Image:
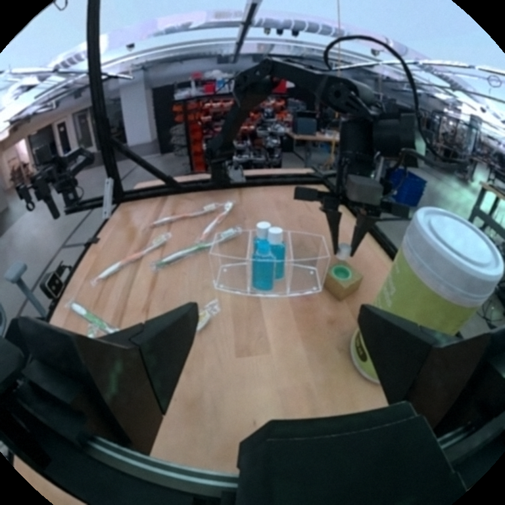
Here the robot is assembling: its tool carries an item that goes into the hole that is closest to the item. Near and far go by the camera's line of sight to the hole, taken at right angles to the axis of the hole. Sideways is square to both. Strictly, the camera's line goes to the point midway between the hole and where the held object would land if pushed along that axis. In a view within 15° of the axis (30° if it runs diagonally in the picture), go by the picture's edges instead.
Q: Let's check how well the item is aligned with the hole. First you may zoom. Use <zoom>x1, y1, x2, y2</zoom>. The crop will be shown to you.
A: <zoom>280, 200, 380, 300</zoom>
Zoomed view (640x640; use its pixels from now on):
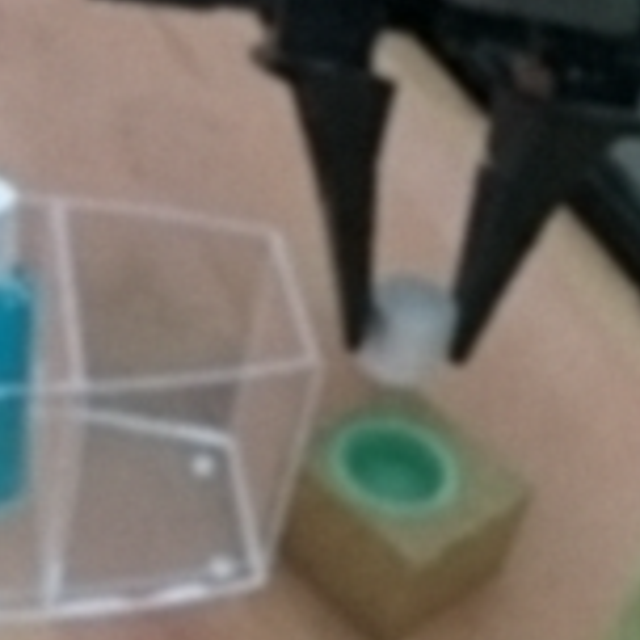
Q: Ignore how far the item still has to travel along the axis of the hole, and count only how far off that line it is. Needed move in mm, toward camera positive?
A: 8.5 mm
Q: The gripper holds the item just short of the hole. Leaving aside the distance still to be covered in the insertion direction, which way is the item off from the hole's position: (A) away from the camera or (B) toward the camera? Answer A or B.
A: A
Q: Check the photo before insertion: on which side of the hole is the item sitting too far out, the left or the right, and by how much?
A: The left, 7.7 mm
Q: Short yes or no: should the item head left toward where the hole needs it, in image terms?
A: No
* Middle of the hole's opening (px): (394, 465)
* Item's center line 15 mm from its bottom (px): (411, 310)
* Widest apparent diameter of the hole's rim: 107 px
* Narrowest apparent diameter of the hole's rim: 72 px
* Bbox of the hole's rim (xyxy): [341, 428, 445, 504]
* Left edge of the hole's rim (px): (343, 448)
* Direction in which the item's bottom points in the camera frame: [0.01, 0.77, 0.63]
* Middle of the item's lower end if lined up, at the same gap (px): (420, 385)
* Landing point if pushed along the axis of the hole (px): (373, 436)
